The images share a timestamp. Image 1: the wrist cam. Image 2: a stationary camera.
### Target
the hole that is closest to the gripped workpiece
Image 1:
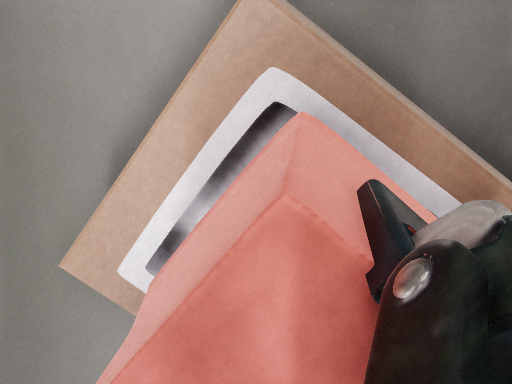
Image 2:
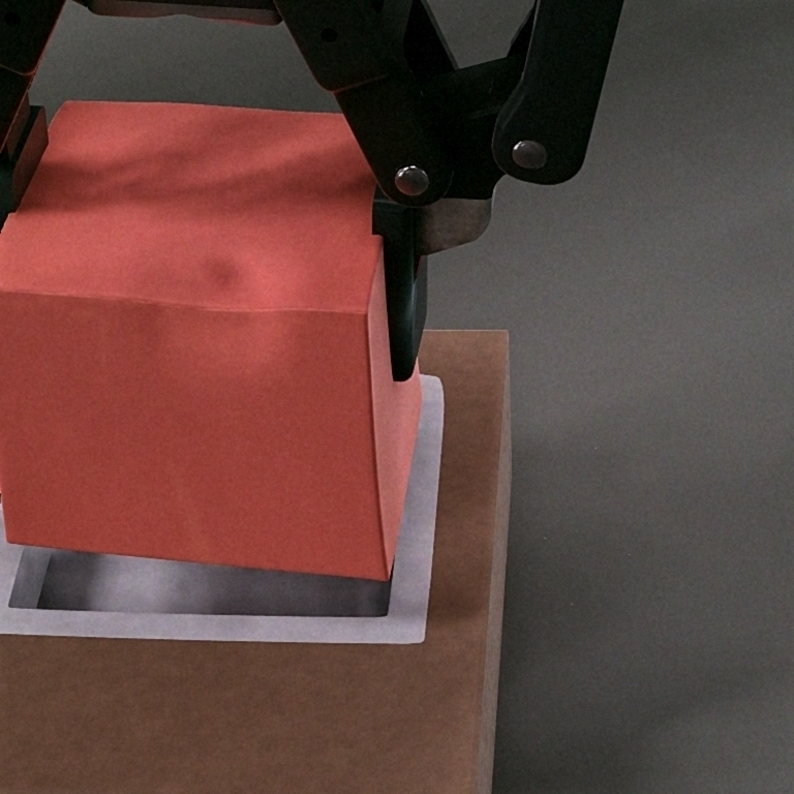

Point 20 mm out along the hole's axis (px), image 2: (208, 410)
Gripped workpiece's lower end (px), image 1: (307, 272)
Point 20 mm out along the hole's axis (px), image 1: (288, 290)
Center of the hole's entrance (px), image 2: (219, 496)
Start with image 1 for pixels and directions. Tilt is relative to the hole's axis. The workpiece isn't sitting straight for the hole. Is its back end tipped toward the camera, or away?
Toward
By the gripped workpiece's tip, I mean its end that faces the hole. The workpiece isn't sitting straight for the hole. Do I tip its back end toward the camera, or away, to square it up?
Away
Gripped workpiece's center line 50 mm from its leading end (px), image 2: (219, 218)
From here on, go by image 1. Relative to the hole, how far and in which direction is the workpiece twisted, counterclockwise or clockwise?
It's twisted 3° clockwise.
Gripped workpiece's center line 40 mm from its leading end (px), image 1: (304, 368)
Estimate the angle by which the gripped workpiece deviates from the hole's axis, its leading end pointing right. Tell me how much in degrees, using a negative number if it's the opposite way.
1
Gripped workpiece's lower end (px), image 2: (227, 459)
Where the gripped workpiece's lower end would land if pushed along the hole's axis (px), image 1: (308, 251)
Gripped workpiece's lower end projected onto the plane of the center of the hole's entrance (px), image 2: (233, 509)
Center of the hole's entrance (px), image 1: (291, 251)
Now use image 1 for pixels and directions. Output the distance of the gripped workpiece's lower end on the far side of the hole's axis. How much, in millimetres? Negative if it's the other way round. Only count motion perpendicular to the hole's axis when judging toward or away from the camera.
-0.3
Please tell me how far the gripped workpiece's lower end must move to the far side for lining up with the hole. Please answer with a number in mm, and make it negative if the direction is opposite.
0.3
